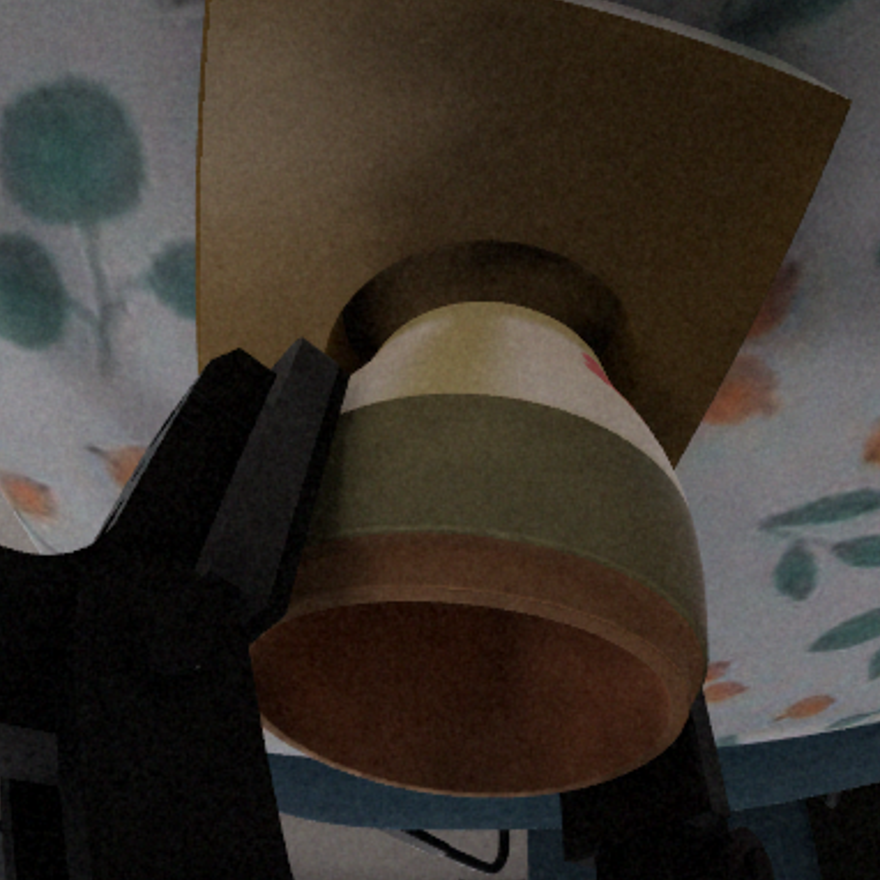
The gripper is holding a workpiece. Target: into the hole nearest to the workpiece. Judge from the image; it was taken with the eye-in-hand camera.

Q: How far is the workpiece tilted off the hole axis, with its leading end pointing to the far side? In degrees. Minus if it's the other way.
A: 2

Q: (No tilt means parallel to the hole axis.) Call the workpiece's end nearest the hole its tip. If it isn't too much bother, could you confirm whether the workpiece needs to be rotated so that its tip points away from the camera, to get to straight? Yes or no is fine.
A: No

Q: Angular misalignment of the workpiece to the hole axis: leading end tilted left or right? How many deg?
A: right, 5°

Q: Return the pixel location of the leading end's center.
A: [487, 405]

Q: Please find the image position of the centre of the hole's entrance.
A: [483, 385]

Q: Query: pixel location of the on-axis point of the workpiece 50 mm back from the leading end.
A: [458, 678]

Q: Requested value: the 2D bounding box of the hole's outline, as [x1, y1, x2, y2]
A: [323, 240, 641, 494]

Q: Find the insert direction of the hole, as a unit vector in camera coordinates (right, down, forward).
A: [0.03, -0.64, 0.76]

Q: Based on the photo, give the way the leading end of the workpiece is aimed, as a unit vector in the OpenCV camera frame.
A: [0.12, -0.62, 0.77]

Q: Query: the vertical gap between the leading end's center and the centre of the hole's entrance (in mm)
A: 7 mm

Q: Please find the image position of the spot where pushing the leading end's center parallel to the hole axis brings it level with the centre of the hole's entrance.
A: [486, 379]

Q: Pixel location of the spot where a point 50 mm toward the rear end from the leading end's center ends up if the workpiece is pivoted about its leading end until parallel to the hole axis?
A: [498, 684]
